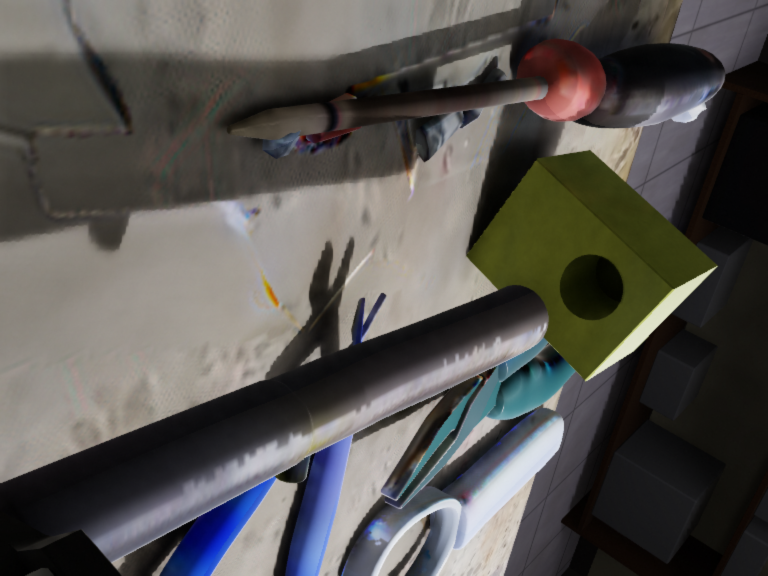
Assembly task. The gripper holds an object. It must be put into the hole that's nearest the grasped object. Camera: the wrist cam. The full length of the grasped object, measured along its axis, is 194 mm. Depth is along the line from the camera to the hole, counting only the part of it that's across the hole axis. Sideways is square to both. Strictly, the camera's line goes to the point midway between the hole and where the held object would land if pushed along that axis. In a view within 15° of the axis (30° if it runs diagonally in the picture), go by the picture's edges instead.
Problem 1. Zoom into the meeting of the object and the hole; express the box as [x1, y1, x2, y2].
[340, 140, 720, 520]
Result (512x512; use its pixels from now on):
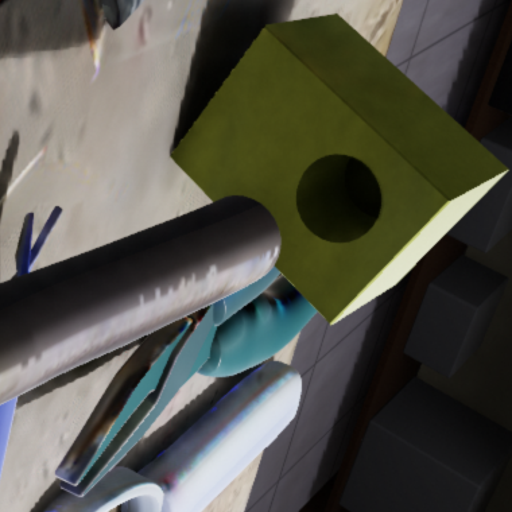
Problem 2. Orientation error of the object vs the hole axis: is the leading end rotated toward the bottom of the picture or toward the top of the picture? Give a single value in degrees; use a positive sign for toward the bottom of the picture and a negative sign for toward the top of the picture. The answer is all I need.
0
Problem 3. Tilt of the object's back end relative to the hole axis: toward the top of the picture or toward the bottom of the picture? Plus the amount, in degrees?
0 degrees
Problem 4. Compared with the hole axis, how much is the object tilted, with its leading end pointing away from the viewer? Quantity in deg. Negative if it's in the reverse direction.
-1
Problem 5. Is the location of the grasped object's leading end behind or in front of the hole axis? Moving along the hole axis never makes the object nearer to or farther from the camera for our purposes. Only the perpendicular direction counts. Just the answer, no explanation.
Behind
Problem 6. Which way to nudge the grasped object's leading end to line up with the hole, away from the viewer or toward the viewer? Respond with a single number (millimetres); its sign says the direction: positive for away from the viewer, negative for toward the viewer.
-5
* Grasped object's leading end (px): (241, 237)
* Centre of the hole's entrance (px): (337, 198)
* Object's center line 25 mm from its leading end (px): (170, 270)
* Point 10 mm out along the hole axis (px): (316, 207)
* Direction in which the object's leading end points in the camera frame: [0.64, -0.21, 0.74]
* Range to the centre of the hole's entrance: 24.8 cm
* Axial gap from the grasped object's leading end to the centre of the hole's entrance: 34 mm
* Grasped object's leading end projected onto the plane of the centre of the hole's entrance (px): (318, 203)
